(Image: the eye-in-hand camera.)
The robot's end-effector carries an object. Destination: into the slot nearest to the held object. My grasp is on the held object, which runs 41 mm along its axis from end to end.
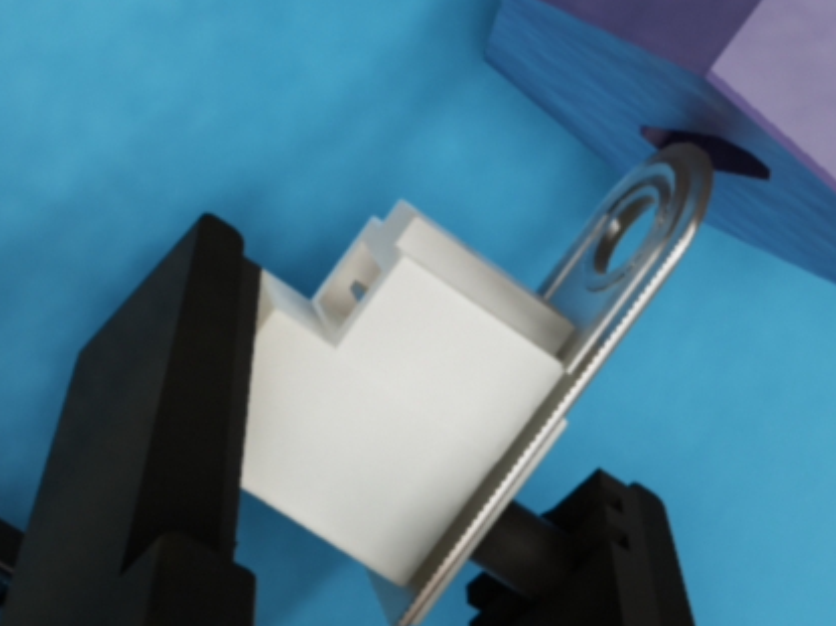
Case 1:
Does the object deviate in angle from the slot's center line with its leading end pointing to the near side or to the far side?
near side
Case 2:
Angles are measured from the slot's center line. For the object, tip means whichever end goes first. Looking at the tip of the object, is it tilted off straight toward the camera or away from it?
Toward
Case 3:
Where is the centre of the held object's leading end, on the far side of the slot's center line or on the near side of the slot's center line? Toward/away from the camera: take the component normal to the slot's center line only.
near side
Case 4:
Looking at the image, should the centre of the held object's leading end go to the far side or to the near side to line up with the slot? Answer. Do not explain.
far side
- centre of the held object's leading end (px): (698, 147)
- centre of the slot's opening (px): (701, 151)
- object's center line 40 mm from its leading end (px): (381, 576)
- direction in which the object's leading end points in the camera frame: [0.59, -0.81, -0.07]
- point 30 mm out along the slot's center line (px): (462, 472)
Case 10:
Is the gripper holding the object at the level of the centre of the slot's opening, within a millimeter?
yes
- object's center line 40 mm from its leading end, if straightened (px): (371, 586)
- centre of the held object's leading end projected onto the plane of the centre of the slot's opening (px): (702, 143)
